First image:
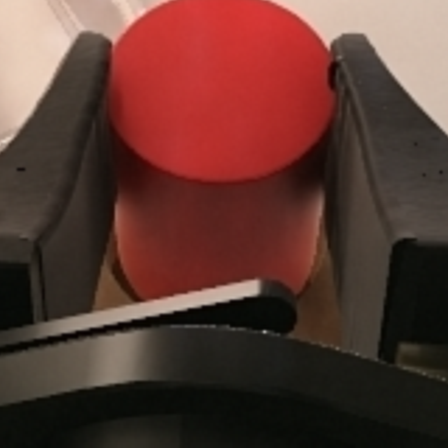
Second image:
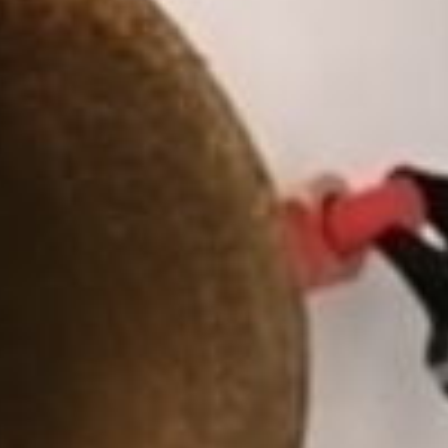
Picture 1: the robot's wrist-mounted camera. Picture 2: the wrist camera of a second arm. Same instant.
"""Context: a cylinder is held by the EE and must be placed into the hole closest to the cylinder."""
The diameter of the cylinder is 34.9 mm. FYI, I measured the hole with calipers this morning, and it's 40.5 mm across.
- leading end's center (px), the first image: (216, 240)
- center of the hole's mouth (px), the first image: (212, 227)
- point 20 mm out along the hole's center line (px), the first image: (216, 170)
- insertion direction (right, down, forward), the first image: [0.02, 0.59, 0.80]
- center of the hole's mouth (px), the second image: (339, 226)
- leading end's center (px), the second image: (345, 227)
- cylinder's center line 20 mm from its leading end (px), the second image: (371, 219)
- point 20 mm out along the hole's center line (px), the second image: (365, 217)
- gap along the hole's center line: 2.0 mm
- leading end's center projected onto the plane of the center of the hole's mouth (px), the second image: (342, 228)
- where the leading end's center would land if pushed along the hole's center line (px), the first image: (215, 245)
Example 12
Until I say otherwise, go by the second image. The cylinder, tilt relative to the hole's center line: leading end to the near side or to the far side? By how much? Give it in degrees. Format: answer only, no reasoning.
far side, 0.9 degrees
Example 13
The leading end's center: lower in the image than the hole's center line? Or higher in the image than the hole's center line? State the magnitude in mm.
lower, 2.1 mm
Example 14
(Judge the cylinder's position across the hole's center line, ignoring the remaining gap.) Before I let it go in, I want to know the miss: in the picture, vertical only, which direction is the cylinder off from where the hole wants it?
Down
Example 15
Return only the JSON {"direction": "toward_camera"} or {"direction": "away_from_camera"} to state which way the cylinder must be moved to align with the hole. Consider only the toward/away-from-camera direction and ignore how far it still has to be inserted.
{"direction": "toward_camera"}
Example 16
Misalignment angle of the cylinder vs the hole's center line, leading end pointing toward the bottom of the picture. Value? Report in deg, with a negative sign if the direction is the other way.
-0.5
